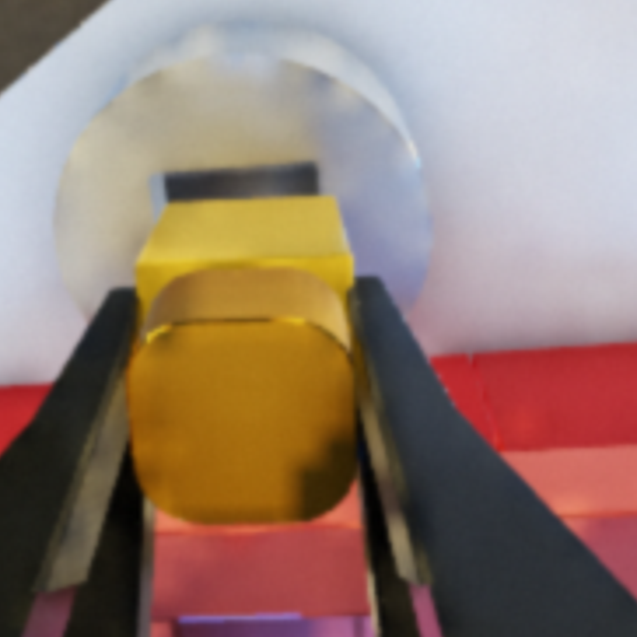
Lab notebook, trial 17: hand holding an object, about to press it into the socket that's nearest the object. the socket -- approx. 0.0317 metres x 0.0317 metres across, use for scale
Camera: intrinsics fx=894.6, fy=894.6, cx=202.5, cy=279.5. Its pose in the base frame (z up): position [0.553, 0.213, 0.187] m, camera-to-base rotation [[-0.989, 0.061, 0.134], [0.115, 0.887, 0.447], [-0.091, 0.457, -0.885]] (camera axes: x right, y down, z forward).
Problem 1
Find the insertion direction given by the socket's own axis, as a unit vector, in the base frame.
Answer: [0.00, 0.00, -1.00]

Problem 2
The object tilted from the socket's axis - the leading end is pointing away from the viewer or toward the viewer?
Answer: Away

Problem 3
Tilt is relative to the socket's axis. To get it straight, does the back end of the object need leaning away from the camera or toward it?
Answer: Away from the camera

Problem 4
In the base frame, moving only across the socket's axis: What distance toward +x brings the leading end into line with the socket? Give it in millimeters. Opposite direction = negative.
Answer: 3

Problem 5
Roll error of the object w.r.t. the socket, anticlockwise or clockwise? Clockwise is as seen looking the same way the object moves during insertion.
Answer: Clockwise
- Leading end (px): (253,280)
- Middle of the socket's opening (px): (239,245)
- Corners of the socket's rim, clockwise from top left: (147,174), (317,160), (326,312), (169,320)
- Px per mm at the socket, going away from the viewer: 4.7
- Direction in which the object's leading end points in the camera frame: [0.08, -0.31, 0.95]
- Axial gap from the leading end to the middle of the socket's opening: 9 mm
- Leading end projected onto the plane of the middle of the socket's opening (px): (255,258)
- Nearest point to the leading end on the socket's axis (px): (236,266)
